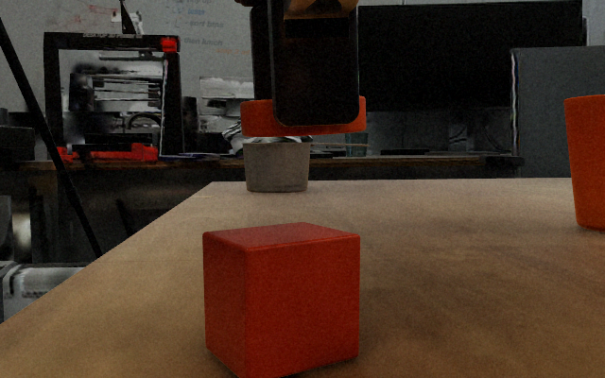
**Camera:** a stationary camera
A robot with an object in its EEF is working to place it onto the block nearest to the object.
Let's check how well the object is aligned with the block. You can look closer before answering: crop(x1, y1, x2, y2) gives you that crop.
crop(120, 48, 450, 378)
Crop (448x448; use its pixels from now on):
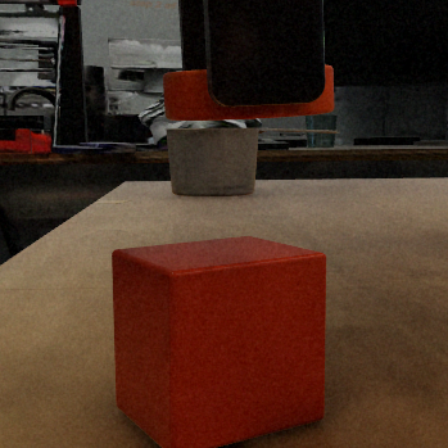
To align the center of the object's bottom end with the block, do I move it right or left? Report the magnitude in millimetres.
Left, 7.1 mm
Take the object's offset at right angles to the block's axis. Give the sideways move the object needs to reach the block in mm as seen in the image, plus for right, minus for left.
-7.1 mm
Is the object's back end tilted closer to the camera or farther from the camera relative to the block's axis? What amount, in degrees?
Closer, 3.5°
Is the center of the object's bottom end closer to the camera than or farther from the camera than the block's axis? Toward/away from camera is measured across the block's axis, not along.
Farther
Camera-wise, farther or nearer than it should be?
Farther
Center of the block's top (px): [216, 250]
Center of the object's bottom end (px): [249, 115]
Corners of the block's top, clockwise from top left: [109, 248], [250, 234], [329, 252], [170, 270]
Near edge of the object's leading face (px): [252, 119]
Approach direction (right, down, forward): [0.01, 1.00, 0.08]
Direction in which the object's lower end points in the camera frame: [0.05, 0.99, 0.14]
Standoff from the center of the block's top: 26.3 mm
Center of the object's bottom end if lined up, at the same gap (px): [215, 113]
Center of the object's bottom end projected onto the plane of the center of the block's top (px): [250, 234]
